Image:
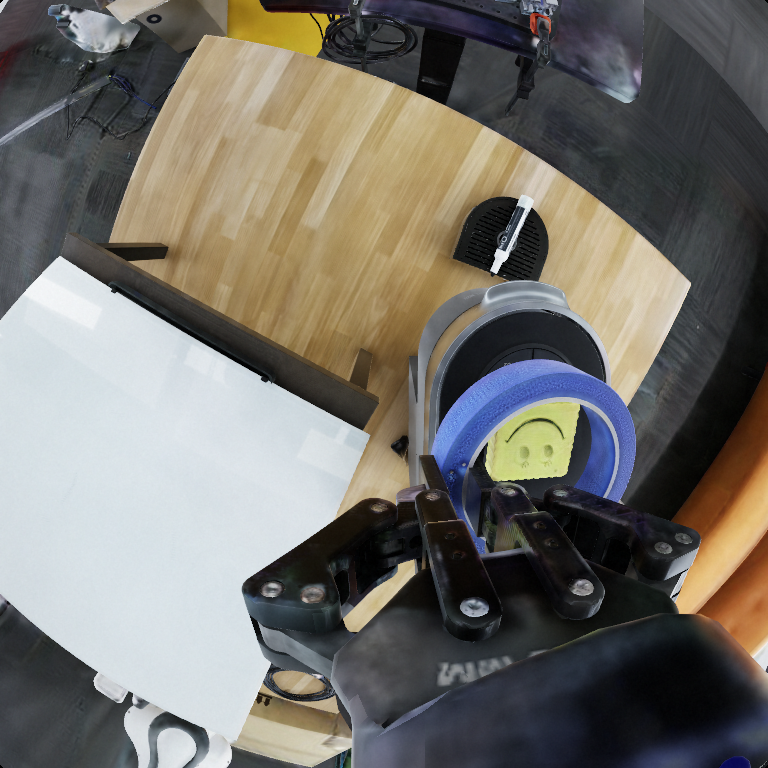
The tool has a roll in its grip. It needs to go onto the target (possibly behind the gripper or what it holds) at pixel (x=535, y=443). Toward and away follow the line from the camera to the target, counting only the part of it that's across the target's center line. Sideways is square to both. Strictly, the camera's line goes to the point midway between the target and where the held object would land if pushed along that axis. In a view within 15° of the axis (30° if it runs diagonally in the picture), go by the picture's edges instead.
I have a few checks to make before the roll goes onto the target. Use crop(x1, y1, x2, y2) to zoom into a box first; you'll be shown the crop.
crop(380, 290, 670, 580)
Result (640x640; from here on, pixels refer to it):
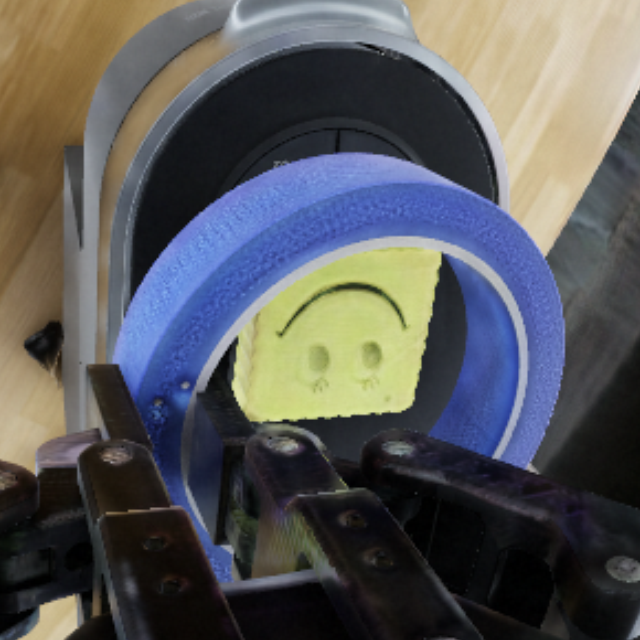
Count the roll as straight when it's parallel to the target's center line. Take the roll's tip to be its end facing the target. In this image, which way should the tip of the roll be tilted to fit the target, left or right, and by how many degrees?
Right, 4 degrees
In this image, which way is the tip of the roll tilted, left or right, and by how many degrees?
Left, 4 degrees
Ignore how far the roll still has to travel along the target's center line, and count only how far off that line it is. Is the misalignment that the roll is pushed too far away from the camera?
No
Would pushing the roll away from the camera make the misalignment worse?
No
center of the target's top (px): [344, 338]
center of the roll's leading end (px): [326, 371]
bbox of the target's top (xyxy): [240, 245, 445, 425]
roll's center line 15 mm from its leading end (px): [351, 402]
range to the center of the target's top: 22.0 cm
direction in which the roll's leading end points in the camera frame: [-0.02, -0.27, 0.96]
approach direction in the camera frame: [0.02, -0.32, 0.95]
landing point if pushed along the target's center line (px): [299, 328]
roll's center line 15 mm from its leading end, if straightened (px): [347, 405]
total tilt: 4°
